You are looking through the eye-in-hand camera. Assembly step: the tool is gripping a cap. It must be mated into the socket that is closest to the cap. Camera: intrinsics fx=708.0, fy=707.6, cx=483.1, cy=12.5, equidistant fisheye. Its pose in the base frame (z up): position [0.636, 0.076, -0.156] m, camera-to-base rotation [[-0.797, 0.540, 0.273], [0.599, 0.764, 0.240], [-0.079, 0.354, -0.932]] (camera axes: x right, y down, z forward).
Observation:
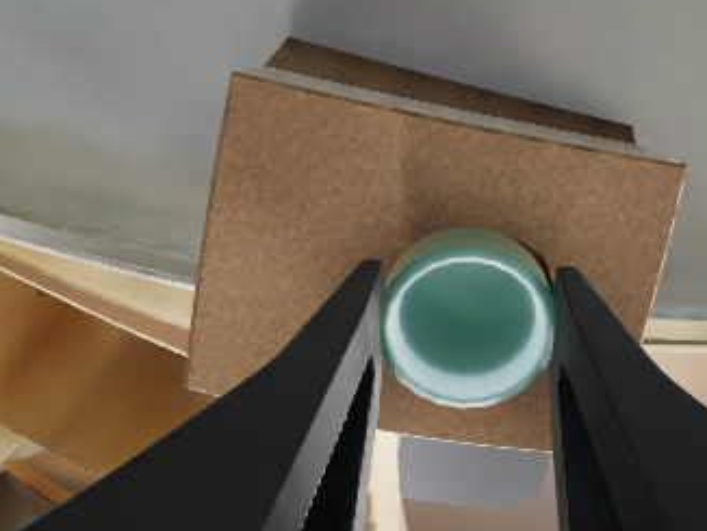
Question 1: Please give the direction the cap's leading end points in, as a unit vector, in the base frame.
[0.32, 0.26, -0.91]

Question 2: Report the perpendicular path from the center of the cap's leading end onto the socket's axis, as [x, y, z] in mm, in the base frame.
[-0.2, 5.5, 1.1]

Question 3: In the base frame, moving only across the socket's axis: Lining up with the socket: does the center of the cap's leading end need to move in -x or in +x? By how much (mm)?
0.2 mm -x

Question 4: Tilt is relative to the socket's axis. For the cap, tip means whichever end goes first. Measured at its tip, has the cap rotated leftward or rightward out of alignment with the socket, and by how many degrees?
Rightward, 4.9°

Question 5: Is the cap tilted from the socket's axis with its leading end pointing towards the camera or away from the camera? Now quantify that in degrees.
1.4° away

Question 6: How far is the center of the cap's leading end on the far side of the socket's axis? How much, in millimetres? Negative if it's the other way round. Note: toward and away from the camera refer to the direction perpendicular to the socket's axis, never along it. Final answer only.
-5.2

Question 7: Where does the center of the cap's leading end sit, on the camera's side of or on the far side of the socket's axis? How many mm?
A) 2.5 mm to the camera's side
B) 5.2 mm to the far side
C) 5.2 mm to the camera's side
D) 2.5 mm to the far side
C

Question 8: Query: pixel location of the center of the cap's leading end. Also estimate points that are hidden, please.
x=466, y=305

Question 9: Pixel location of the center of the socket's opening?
x=480, y=310

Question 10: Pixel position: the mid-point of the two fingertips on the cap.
x=468, y=292

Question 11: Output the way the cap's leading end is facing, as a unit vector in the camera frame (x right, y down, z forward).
[-0.03, 0.05, 1.00]

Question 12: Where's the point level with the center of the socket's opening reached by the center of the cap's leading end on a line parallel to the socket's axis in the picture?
x=462, y=288

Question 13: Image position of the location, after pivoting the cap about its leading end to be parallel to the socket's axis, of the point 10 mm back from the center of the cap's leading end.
x=473, y=328
